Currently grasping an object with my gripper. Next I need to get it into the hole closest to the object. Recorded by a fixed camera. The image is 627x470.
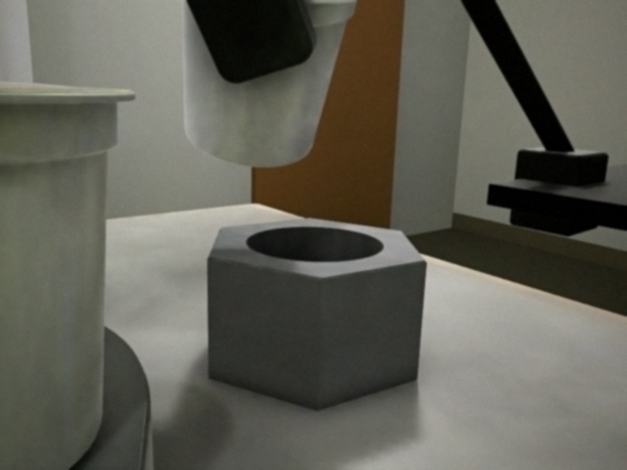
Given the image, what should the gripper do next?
Swing the object's tail end 7° left and 22° farther from the camera, pivoting on its bottom. Shift the object 19.4 mm right and 5.1 mm closer to the camera. Then slide it straight in.
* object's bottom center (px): [249, 136]
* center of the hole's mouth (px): [314, 242]
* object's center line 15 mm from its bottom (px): [255, 86]
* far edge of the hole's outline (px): [311, 226]
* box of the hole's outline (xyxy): [246, 226, 383, 262]
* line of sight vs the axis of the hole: 75°
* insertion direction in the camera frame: [-0.03, 0.97, 0.24]
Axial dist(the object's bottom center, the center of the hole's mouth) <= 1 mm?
no
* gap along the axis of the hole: 29.3 mm
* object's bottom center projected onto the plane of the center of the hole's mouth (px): [248, 236]
